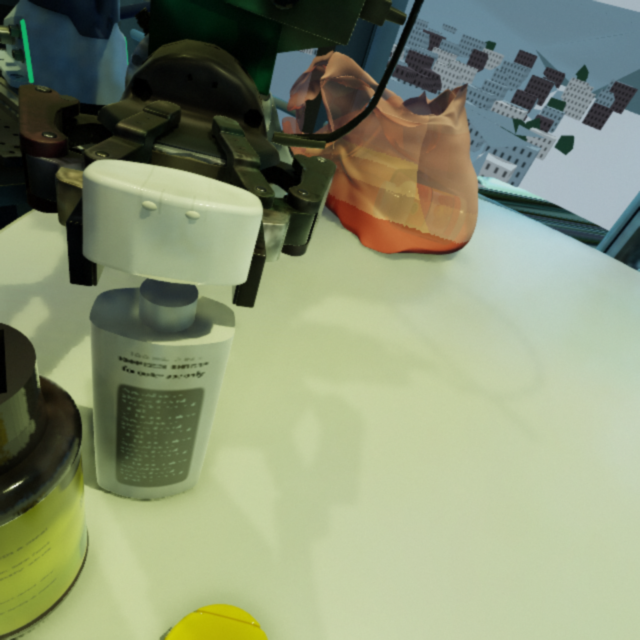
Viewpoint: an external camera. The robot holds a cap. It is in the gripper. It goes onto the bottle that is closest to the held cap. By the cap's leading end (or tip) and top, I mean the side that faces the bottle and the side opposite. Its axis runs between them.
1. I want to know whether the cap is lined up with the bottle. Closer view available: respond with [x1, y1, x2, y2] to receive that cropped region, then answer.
[70, 110, 310, 350]
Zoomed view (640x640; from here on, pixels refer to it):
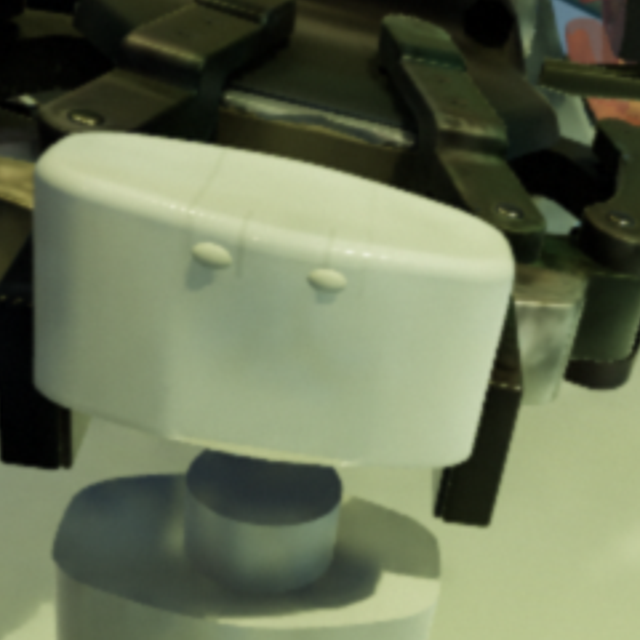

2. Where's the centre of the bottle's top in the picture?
[266, 480]

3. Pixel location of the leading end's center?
[269, 399]

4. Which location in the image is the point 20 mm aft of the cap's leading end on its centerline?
[290, 225]

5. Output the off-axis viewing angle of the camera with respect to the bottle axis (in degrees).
53°

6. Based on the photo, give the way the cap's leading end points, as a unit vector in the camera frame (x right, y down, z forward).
[-0.27, 0.84, 0.47]

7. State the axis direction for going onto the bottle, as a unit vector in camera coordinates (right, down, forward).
[-0.29, 0.76, 0.59]

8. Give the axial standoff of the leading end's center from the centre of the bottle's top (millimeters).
13.3 mm

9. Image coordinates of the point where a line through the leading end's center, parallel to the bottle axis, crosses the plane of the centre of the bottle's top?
[259, 492]

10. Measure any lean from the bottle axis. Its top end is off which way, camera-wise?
Away from the camera.

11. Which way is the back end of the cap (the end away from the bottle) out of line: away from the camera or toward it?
Away from the camera

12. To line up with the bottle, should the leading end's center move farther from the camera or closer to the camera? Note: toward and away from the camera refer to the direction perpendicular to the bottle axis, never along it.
Farther

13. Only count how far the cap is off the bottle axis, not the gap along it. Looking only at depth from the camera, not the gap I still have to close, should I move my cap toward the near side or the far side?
Toward the far side.

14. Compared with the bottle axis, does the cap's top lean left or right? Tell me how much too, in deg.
Right, 1°
